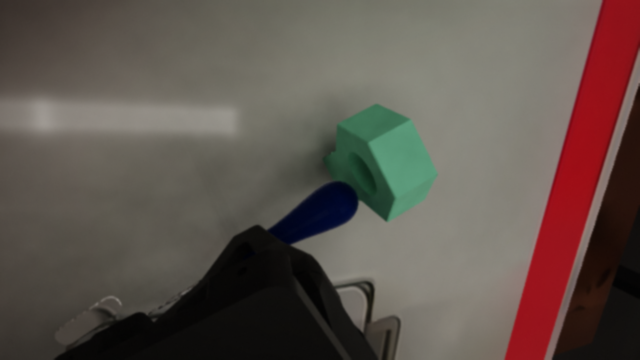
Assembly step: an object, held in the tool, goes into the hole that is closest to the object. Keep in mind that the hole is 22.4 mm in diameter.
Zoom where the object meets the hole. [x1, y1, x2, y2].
[210, 110, 410, 310]
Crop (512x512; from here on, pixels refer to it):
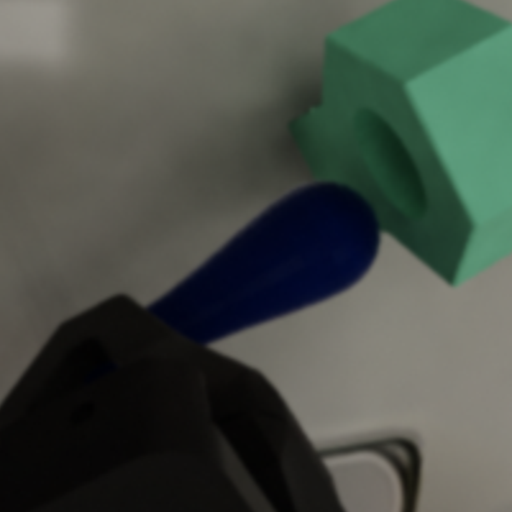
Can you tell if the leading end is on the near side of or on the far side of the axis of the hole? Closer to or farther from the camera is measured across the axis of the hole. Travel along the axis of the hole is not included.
Far side
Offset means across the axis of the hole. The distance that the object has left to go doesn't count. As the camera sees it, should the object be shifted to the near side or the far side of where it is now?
the near side
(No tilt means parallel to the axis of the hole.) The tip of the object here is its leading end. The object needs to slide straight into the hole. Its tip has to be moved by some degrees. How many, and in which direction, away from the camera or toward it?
13 degrees, away from the camera.
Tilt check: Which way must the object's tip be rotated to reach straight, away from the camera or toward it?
The tip must be rotated 13° away from the camera.
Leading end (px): (371, 207)
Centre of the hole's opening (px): (389, 164)
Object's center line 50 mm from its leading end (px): (141, 345)
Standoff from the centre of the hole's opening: 3 mm
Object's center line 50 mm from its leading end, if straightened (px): (135, 343)
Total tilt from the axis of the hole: 13°
